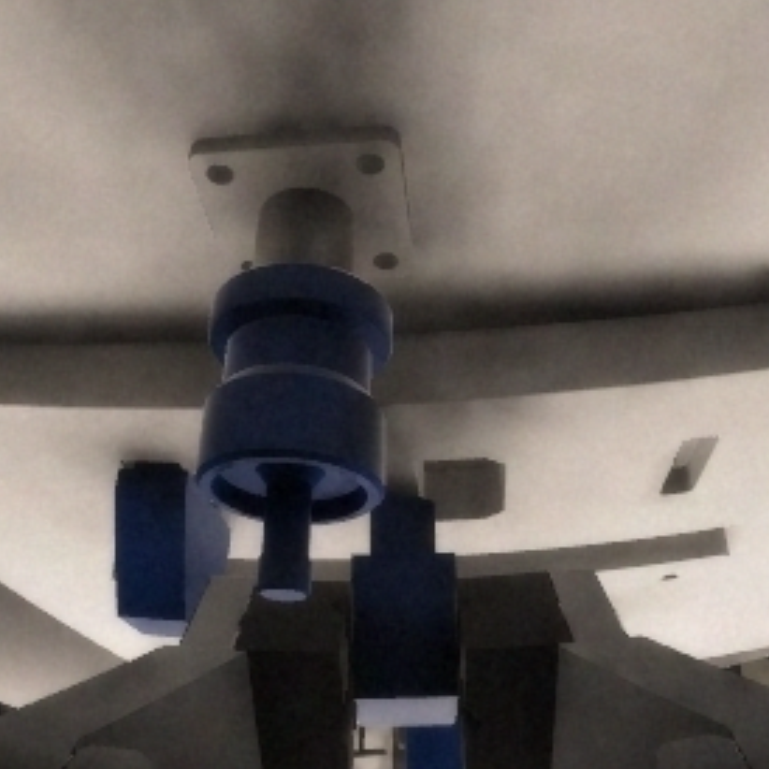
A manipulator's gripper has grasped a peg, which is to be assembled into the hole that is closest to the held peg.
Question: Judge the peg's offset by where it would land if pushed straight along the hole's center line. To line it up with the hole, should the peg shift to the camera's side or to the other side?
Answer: the camera's side
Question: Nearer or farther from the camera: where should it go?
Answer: nearer
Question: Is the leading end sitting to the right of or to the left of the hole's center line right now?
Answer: left
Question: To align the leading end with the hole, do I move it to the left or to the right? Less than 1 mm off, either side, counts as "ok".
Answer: right
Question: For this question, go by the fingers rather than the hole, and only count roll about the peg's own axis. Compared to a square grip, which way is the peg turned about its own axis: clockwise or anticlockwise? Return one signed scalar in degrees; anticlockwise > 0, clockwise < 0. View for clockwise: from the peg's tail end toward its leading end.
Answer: -1
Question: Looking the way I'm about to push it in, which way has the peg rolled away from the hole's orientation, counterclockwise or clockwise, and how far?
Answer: Clockwise, 5°.
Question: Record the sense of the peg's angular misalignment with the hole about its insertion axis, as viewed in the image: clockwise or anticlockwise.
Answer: clockwise
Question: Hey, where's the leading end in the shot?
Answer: [402, 521]
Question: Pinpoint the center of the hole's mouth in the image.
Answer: [462, 492]
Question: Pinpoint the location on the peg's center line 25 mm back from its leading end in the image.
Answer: [406, 710]
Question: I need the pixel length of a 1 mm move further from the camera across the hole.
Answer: 3.0
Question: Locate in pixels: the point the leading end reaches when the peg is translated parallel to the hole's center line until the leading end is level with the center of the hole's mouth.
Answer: [402, 507]
